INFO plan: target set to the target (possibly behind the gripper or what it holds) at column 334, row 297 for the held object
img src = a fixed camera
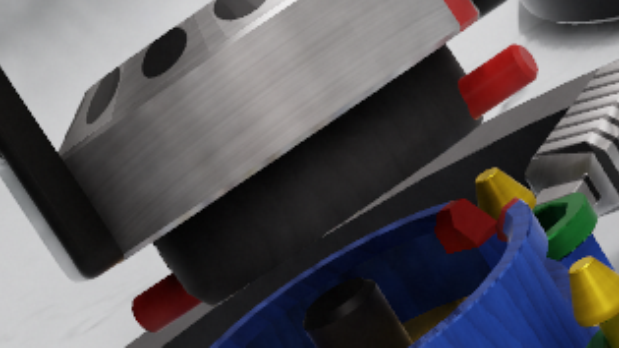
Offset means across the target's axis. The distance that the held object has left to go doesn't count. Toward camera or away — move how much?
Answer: 3.1 mm toward the camera.

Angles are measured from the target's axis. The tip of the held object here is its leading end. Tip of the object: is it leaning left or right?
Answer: Right.

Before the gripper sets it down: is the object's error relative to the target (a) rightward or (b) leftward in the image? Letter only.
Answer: a

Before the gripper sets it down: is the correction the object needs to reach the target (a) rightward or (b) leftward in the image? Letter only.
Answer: b

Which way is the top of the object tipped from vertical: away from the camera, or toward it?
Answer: away
